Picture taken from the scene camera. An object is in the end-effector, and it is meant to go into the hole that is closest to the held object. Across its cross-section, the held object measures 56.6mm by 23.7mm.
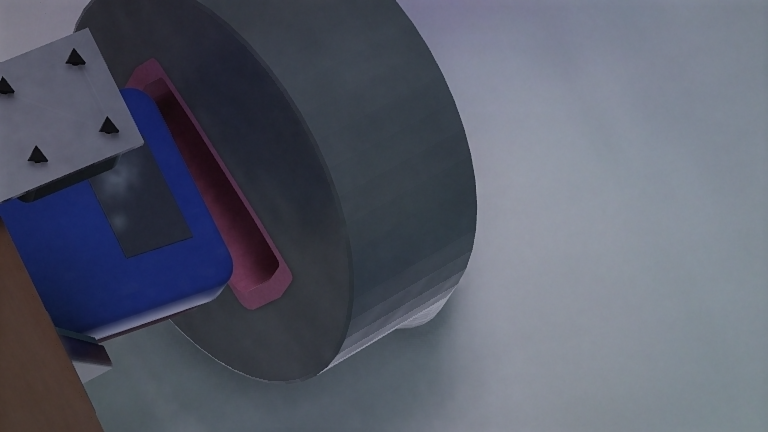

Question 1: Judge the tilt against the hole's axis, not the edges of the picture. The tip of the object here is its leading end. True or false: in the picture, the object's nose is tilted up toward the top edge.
False
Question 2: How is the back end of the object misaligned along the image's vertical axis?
Tilted up
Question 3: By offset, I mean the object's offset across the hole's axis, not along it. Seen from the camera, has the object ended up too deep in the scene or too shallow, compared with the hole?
Too shallow
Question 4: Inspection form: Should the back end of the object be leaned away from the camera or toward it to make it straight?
The back end should be leaned 6° away from the camera.
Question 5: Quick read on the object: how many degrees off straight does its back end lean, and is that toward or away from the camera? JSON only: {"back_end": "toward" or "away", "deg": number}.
{"back_end": "toward", "deg": 6}
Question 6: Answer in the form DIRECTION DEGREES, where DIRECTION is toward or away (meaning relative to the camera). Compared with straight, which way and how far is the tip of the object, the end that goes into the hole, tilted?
away 6
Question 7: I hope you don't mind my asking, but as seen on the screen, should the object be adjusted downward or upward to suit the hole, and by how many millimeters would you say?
Downward, 0.9 mm
